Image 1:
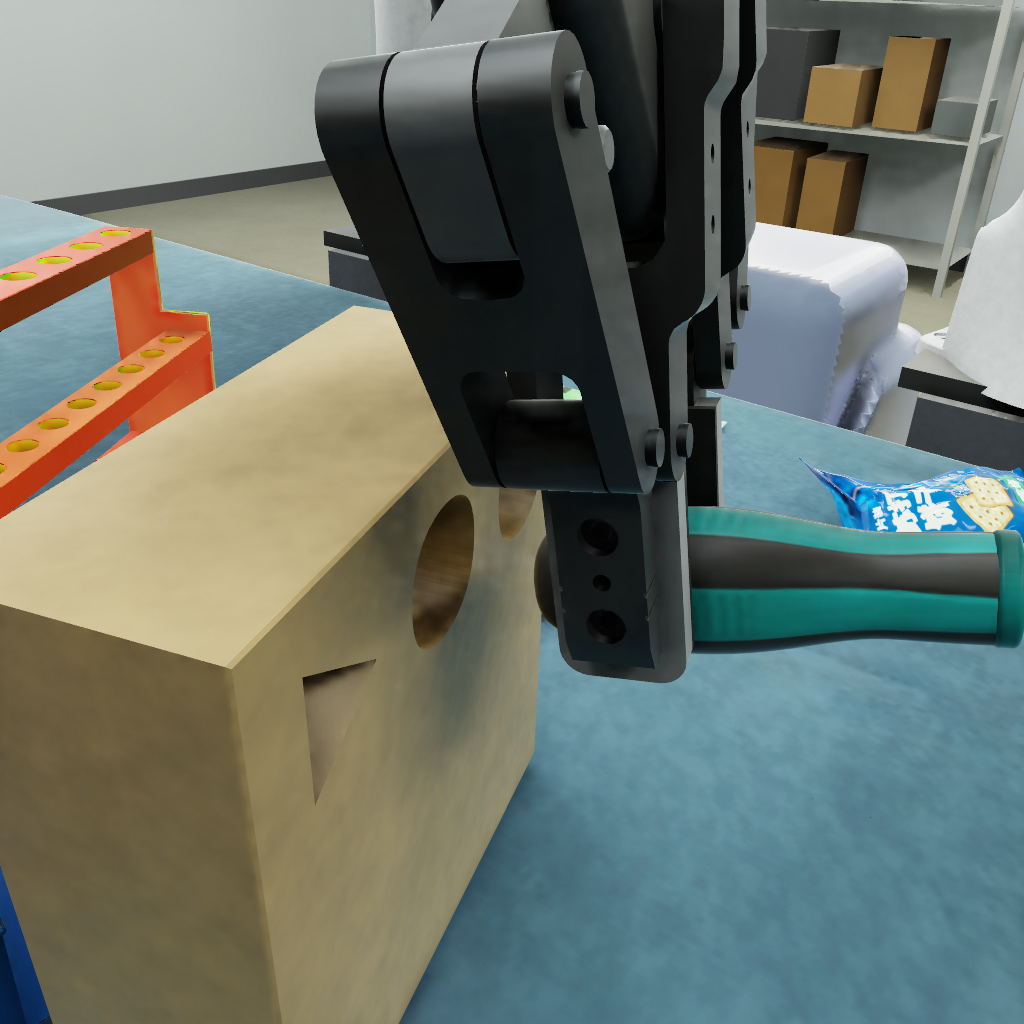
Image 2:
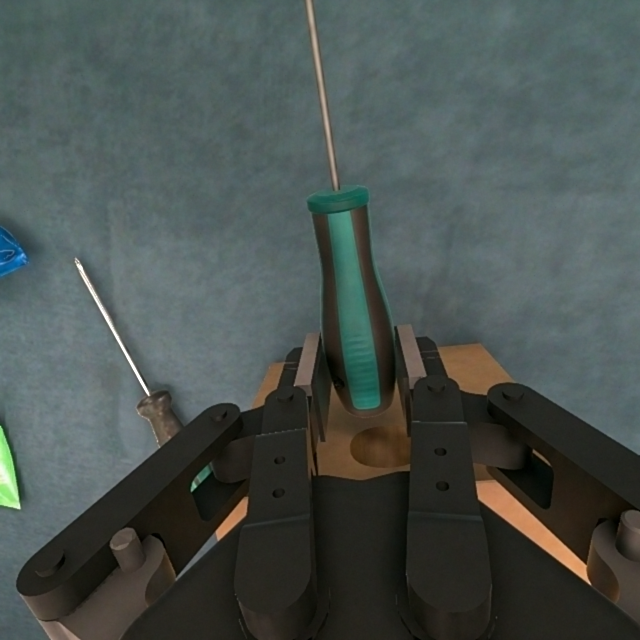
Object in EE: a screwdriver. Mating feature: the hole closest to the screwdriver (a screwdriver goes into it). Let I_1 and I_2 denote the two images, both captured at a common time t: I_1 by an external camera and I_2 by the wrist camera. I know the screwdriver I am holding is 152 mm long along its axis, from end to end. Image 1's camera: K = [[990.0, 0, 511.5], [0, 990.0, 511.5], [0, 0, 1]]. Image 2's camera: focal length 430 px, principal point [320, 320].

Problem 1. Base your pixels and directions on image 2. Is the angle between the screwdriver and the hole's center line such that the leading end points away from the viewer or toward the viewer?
Away
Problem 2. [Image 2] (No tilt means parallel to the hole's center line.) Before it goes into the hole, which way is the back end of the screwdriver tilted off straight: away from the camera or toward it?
The back end is tilted 11° toward the camera.
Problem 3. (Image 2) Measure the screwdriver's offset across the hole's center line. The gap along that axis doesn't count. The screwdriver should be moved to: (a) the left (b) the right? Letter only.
b
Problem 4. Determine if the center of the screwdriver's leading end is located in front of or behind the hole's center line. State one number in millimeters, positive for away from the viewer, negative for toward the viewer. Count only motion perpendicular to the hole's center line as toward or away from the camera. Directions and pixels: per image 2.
-0.7
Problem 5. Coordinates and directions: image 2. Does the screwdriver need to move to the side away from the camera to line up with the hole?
Yes
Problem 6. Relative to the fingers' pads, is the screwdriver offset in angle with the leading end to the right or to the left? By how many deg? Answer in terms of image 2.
Right, 2°
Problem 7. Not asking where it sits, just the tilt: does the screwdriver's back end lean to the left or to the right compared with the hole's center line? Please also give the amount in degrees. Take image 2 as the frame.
Left, 2°
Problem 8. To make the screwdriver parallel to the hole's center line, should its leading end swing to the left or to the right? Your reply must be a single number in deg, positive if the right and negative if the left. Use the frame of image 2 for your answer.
-2
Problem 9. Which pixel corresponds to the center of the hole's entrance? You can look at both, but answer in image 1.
[445, 572]
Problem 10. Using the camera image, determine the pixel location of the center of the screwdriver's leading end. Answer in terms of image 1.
[543, 574]
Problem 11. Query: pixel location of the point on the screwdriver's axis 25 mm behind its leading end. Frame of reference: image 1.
[674, 578]
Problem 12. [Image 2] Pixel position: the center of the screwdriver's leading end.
[368, 406]
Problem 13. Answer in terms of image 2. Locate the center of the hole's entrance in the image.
[386, 445]
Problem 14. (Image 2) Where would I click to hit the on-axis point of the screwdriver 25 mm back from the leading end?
[360, 350]
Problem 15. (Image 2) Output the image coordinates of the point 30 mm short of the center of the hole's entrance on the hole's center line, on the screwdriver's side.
[380, 374]
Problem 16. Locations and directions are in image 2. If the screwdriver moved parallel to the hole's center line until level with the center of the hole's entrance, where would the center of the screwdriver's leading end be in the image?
[372, 447]
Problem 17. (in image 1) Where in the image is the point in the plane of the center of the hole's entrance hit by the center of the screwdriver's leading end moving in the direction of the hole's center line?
[456, 554]
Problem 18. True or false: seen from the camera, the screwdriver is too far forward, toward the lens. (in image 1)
False
